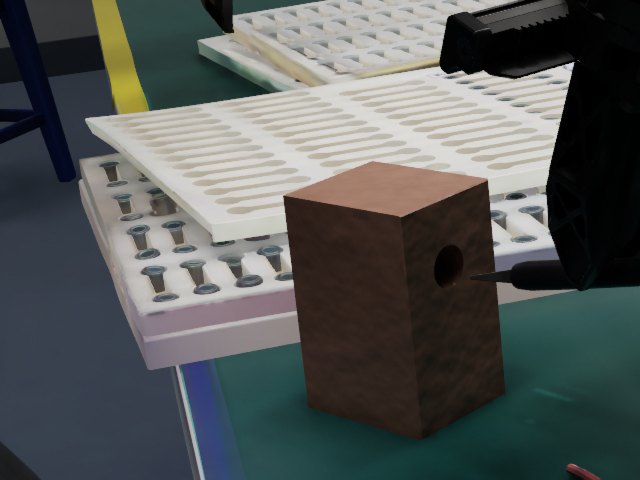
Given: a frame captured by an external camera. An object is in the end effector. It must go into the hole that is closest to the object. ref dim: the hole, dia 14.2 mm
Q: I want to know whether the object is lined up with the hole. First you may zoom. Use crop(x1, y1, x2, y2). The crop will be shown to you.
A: crop(390, 200, 560, 370)
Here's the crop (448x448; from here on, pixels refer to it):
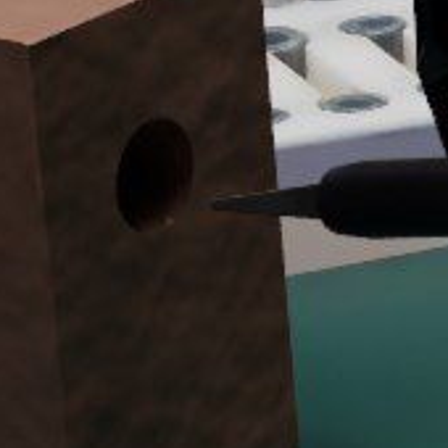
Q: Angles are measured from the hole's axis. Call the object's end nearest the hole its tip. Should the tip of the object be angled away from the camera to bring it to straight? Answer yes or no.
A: no
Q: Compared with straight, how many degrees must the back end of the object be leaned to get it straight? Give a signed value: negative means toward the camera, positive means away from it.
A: +13.0°
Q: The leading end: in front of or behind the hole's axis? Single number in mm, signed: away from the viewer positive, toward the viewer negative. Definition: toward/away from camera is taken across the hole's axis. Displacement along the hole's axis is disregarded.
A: -1
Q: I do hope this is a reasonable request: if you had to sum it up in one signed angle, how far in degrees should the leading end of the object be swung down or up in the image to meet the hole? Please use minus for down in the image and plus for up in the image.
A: +8.5°
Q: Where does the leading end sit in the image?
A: (214, 204)
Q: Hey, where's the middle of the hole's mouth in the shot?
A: (155, 175)
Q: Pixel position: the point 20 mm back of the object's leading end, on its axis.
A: (325, 200)
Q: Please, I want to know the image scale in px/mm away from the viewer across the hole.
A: 5.3
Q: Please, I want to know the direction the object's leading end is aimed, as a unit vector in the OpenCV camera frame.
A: [-0.56, 0.04, 0.83]
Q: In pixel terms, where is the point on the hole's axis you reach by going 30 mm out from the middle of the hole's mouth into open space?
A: (353, 215)
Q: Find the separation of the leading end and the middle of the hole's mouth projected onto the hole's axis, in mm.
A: 10
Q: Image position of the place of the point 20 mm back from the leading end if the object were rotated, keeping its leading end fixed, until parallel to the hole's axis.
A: (348, 231)
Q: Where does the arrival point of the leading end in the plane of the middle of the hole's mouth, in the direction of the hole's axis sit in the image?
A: (149, 191)
